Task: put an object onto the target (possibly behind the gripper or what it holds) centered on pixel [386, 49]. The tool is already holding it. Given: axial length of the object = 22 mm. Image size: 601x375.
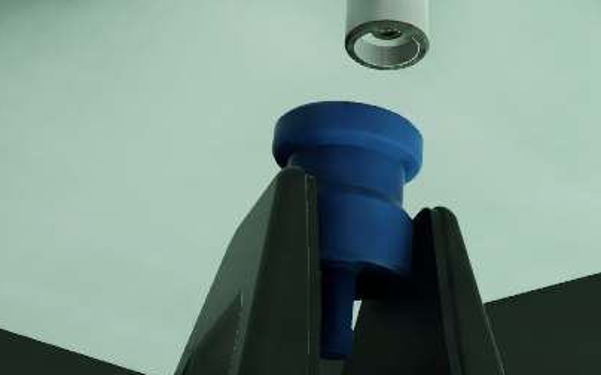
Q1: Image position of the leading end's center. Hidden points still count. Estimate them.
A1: (349, 132)

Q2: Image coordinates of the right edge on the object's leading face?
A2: (424, 137)

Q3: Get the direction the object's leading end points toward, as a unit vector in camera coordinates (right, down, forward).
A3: [0.04, -0.91, 0.42]

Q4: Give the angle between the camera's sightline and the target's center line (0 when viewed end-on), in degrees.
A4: 56.4°

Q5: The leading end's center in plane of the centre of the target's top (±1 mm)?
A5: No

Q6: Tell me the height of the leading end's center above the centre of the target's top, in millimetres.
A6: 8.1 mm

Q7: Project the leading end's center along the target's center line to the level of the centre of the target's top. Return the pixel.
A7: (351, 62)

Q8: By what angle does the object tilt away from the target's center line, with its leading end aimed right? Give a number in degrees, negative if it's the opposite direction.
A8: 3.0

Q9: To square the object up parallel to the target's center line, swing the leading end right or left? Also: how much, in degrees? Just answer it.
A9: Left, 3.0°

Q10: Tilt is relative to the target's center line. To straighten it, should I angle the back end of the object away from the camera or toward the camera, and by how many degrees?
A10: Toward the camera, 4.0 degrees

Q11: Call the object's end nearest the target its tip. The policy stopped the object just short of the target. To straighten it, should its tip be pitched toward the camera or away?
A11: Its tip should be pitched away from the camera.

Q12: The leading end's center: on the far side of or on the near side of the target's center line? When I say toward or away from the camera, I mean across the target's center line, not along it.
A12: Far side
